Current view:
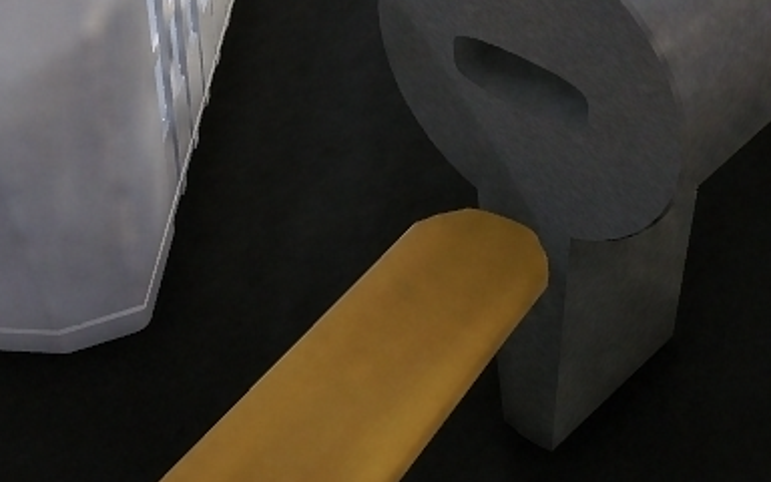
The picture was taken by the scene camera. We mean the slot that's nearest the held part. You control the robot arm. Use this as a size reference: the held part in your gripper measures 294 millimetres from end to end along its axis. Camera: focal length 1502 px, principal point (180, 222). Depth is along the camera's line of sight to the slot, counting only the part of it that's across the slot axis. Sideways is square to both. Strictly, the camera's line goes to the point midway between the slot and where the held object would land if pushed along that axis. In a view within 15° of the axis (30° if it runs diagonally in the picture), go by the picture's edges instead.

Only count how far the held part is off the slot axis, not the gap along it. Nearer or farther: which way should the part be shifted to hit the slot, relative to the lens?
Nearer
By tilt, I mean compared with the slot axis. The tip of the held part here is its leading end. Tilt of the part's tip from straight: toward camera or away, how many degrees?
Away, 15°
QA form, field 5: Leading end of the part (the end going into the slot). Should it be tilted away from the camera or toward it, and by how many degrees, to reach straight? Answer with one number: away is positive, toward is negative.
-15°
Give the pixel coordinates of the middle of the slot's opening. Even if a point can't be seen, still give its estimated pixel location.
(518, 82)
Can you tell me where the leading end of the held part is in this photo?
(497, 232)
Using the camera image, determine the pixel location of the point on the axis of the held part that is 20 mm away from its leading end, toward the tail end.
(427, 315)
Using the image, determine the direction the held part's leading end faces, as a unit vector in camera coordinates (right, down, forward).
[0.58, -0.52, 0.63]
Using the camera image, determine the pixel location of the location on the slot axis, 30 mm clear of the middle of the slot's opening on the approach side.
(366, 203)
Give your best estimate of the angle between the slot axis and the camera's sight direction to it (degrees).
53 degrees
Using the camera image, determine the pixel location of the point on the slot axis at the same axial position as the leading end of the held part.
(452, 134)
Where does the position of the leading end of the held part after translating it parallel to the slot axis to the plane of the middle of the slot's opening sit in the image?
(561, 179)
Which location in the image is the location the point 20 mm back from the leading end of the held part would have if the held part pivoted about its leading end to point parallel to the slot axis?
(397, 317)
